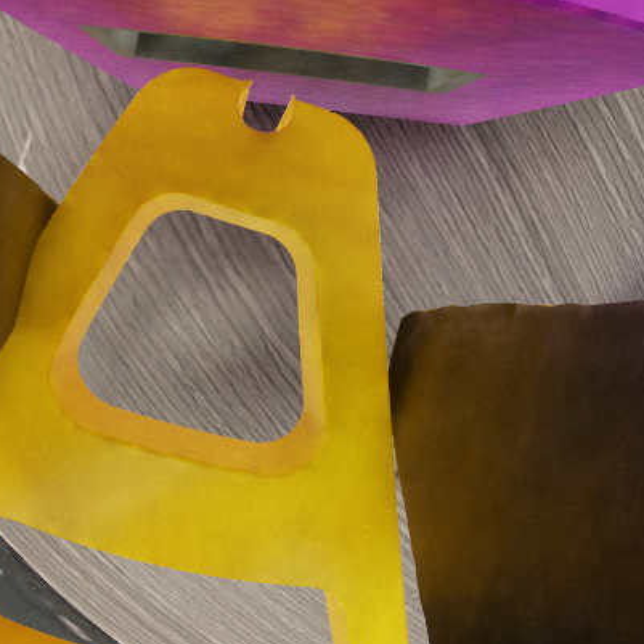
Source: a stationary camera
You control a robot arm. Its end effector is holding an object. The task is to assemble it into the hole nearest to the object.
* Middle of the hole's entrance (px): [280, 61]
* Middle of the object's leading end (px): [265, 104]
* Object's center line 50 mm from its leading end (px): [182, 426]
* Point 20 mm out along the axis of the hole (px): [266, 188]
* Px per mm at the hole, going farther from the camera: 1.3
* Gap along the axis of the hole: 7.1 mm
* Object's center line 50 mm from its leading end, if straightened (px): [247, 405]
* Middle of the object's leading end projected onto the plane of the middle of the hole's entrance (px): [271, 60]
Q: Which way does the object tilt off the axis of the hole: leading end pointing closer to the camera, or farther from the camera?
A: Farther
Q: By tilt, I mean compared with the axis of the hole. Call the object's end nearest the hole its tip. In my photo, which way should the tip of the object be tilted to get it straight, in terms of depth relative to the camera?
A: Toward the camera
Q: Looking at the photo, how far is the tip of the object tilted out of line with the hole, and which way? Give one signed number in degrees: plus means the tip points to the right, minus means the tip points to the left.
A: 11°
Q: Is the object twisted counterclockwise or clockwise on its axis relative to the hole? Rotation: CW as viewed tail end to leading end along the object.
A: Clockwise
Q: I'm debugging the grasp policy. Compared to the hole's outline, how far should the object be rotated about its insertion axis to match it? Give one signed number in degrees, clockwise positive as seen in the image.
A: -6°
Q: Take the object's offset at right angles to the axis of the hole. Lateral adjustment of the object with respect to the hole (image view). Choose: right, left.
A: Right
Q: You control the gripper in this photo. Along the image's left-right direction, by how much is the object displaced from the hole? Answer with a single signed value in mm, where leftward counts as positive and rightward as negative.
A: +1.5 mm
